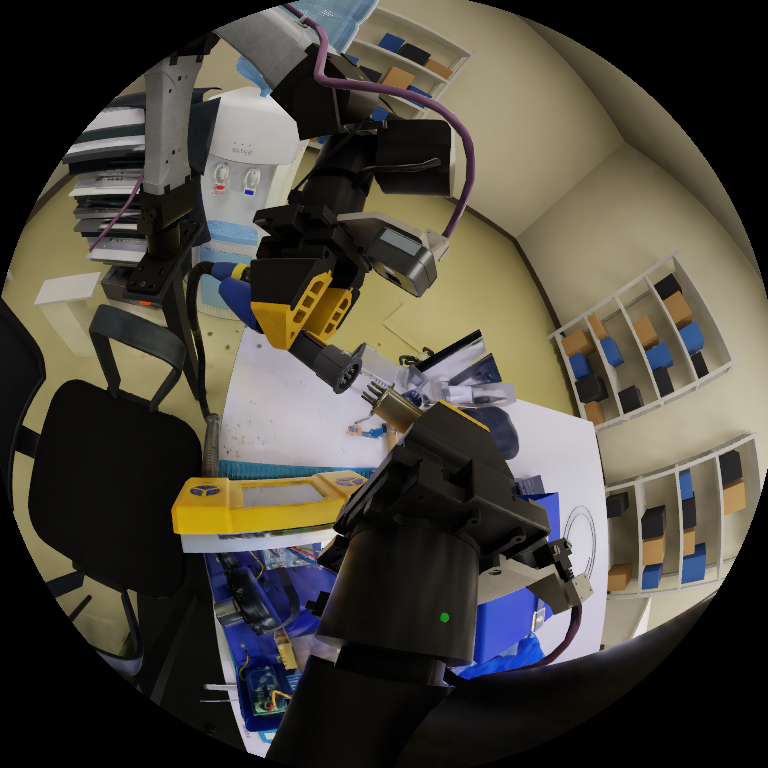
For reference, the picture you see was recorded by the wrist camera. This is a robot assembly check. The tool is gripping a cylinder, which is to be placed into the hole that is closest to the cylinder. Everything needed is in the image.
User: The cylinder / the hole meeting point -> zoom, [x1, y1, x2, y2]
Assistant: [320, 320, 450, 450]
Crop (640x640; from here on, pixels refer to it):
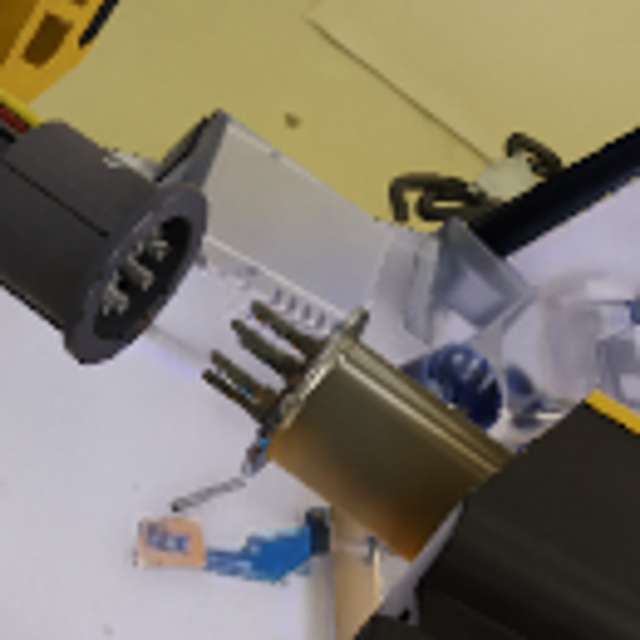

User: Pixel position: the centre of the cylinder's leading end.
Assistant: (230, 337)

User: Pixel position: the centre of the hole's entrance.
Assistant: (144, 280)

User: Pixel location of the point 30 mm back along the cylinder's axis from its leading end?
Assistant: (402, 464)

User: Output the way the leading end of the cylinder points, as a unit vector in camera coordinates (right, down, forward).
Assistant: [-0.80, -0.58, 0.13]

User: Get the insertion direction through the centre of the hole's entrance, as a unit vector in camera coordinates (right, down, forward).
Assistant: [-0.80, -0.56, 0.22]

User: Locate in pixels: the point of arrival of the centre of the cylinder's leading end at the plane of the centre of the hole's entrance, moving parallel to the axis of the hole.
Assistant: (150, 279)

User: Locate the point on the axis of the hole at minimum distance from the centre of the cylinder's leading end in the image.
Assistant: (225, 338)

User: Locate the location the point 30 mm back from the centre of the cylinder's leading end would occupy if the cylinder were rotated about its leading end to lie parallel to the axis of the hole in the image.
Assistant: (403, 461)

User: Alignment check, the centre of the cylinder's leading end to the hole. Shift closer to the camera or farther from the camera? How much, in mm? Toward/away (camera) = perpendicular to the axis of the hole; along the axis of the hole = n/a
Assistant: Closer, 2 mm

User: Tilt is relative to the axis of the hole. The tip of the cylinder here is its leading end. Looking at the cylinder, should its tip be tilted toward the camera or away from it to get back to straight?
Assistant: away
